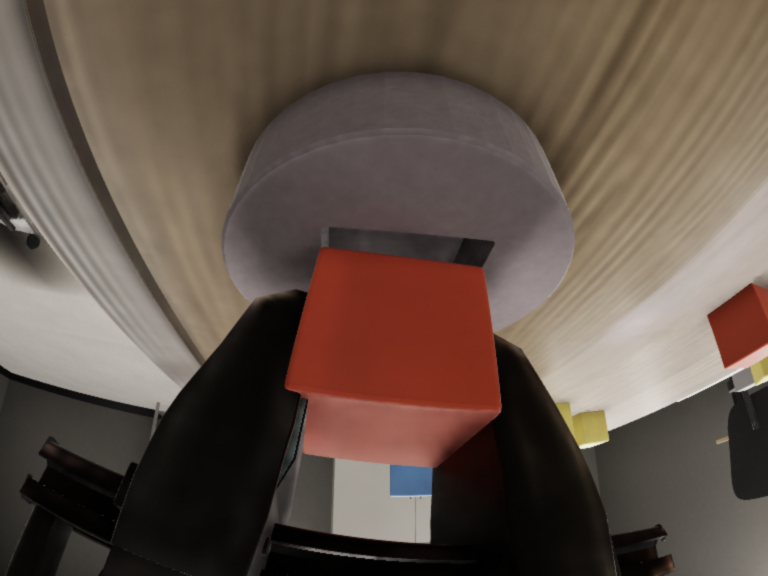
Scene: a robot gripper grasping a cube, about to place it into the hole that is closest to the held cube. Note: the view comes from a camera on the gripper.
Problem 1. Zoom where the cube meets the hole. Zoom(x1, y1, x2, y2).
zoom(280, 220, 600, 540)
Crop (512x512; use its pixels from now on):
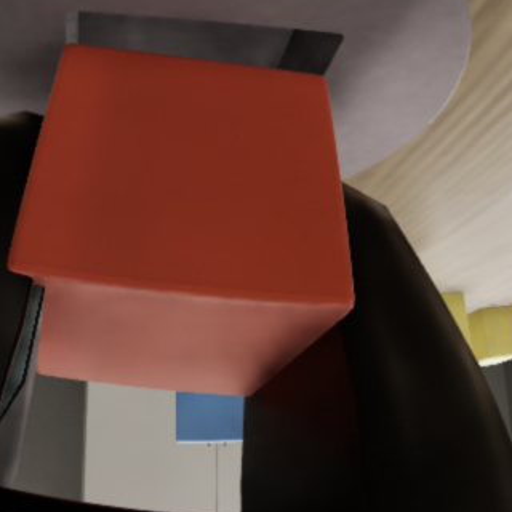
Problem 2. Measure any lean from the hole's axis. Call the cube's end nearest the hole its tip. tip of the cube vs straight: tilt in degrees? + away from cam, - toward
+10.3°
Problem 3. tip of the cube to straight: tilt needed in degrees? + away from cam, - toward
-10.3°
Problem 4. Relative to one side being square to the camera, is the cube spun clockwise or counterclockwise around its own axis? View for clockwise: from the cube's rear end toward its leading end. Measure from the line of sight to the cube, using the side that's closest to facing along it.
clockwise
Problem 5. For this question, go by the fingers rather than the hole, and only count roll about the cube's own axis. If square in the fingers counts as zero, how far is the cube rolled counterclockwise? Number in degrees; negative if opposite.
+5.7
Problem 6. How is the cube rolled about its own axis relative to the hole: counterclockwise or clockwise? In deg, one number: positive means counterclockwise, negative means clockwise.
+1.0
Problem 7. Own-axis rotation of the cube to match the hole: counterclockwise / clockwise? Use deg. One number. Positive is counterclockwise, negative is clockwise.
-1.0
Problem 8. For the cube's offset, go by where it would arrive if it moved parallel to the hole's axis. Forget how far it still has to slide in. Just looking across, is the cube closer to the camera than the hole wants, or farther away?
farther away
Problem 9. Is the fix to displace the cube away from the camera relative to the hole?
No
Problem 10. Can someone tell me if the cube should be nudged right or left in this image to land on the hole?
It should be nudged right.
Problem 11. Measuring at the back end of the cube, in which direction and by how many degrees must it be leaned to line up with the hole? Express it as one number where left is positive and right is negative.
-3.4°
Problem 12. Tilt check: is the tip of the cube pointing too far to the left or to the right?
right
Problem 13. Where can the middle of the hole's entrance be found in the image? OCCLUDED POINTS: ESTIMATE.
(190, 99)
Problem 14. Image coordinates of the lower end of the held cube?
(182, 139)
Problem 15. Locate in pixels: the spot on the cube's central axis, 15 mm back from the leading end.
(174, 243)
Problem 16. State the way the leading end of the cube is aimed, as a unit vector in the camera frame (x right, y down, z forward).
[0.07, -0.73, 0.68]
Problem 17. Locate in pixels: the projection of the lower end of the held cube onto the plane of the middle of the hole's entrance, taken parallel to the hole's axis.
(181, 104)
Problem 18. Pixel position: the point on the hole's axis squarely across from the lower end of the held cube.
(190, 134)
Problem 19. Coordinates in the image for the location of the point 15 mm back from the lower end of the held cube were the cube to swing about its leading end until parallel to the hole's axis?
(182, 252)
